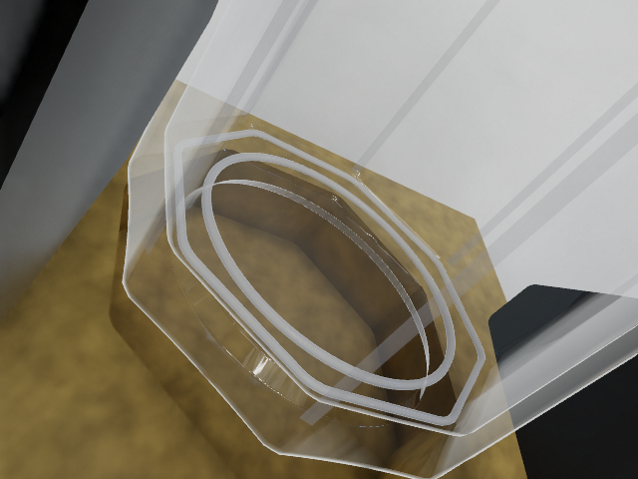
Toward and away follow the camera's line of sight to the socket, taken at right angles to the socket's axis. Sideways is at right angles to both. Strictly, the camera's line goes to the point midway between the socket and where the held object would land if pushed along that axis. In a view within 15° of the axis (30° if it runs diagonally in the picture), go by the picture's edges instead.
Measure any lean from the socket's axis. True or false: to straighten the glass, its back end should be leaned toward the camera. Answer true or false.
true
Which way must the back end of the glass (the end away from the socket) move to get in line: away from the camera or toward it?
Toward it
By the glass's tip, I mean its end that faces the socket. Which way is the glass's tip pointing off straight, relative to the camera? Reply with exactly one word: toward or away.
toward
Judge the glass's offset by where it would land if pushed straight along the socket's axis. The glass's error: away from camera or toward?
Toward the camera.
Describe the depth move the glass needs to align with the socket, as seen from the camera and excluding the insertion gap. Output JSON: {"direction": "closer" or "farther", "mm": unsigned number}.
{"direction": "farther", "mm": 5.6}
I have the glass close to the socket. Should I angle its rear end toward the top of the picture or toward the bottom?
Bottom
